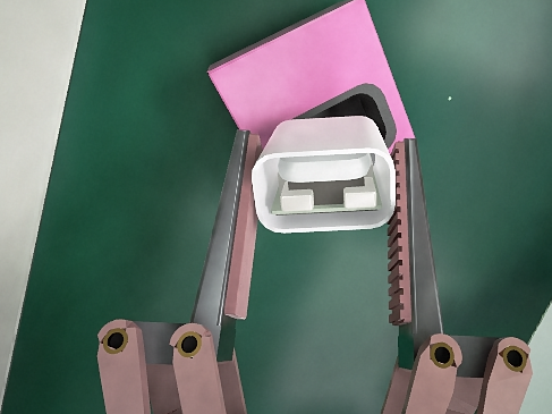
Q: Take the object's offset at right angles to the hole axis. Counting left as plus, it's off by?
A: 10.6 mm
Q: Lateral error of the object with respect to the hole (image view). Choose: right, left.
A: Left
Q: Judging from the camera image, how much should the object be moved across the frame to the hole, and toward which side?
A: 10.6 mm toward the right
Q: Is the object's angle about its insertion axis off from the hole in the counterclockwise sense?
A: No.
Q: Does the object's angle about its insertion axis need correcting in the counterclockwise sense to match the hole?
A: Yes.
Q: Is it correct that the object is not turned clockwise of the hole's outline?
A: No
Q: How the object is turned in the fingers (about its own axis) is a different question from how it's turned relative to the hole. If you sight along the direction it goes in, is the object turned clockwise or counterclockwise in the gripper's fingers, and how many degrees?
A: Counterclockwise, 6 degrees
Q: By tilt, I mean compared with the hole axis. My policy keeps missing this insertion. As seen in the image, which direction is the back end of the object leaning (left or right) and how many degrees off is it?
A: Left, 15 degrees
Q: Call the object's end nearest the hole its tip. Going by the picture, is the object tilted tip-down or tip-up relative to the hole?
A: tip-up
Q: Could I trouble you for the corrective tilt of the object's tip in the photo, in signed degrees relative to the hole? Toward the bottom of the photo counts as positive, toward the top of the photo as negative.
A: +2°
